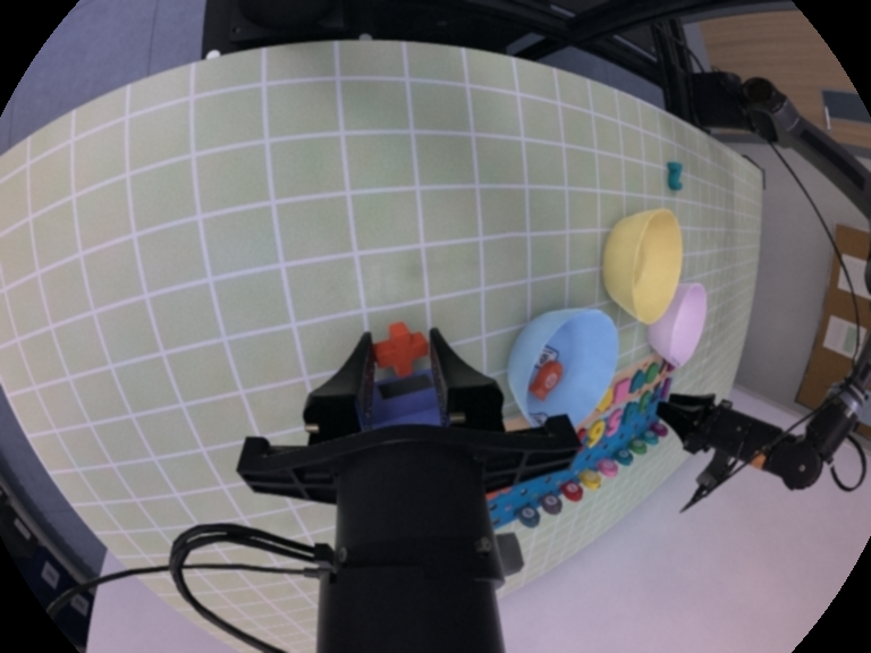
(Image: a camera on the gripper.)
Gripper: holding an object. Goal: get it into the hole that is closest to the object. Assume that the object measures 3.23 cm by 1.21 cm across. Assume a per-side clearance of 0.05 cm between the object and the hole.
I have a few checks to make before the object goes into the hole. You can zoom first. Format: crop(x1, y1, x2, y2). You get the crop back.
crop(330, 300, 450, 420)
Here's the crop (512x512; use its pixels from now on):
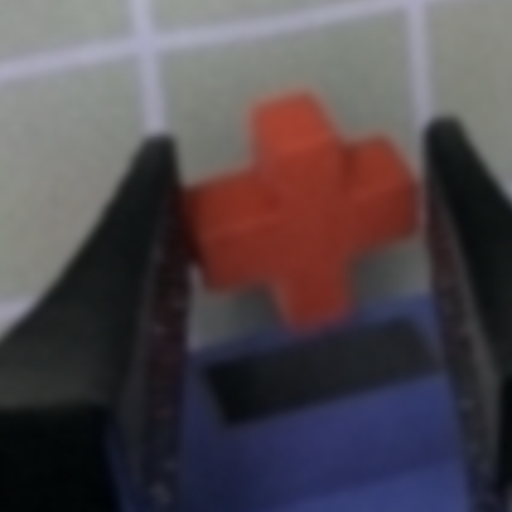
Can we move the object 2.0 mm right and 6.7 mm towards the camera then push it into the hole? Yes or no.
No. Tilt the object's tail end 4° right, pivoting on its leading end. Then make that move, and slide it straight in.
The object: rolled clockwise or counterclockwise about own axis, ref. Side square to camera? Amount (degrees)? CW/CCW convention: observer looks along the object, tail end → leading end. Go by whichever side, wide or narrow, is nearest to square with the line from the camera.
counterclockwise, 16°
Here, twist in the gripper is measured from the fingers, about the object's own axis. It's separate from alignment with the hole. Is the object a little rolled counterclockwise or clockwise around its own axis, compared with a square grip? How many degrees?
counterclockwise, 17°
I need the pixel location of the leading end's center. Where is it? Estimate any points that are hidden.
[308, 301]
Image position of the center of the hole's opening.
[321, 369]
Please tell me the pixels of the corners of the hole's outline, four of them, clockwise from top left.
[201, 366], [407, 315], [441, 371], [228, 427]
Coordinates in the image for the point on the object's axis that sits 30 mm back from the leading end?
[295, 137]
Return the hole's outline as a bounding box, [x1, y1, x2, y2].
[201, 315, 441, 427]
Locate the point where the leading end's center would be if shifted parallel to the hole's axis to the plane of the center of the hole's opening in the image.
[308, 338]
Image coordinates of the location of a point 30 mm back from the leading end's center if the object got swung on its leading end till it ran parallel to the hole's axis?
[309, 134]
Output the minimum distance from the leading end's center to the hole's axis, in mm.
7.0 mm
